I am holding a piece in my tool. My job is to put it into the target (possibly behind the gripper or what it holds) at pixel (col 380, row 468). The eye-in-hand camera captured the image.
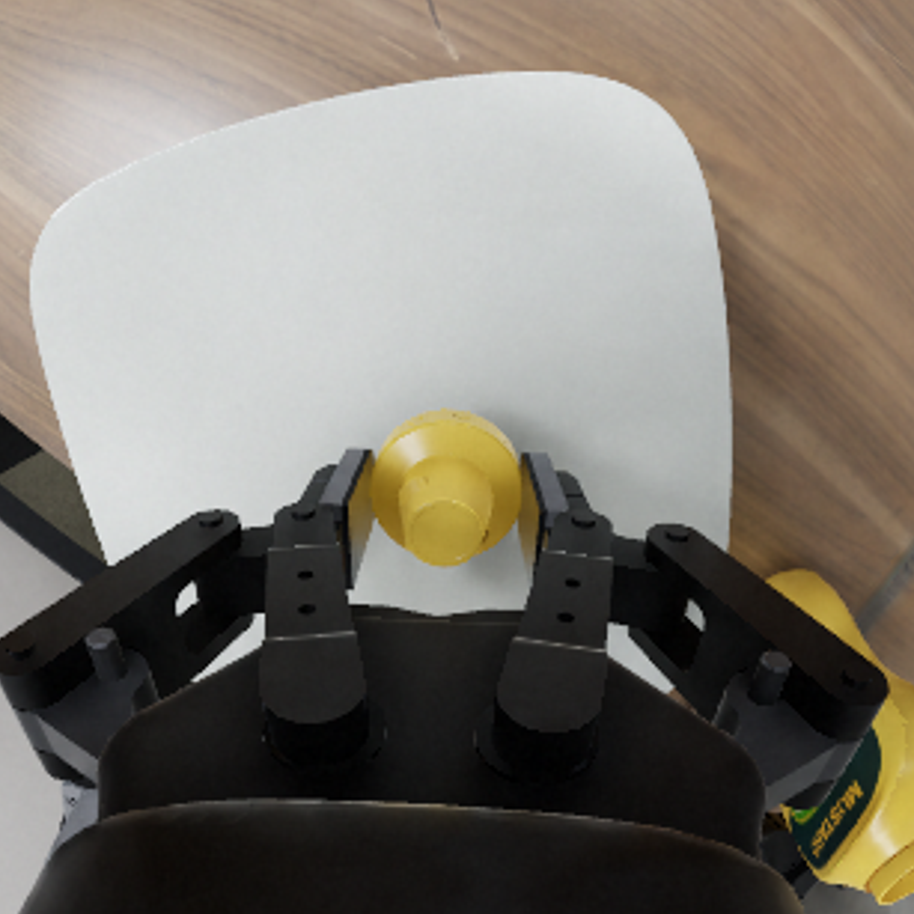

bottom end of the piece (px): (447, 478)
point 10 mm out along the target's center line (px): (375, 481)
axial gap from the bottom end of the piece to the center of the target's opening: 5.9 mm
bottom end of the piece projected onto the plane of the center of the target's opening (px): (447, 471)

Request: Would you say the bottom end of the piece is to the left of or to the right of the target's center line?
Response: right

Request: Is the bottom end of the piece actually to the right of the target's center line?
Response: yes
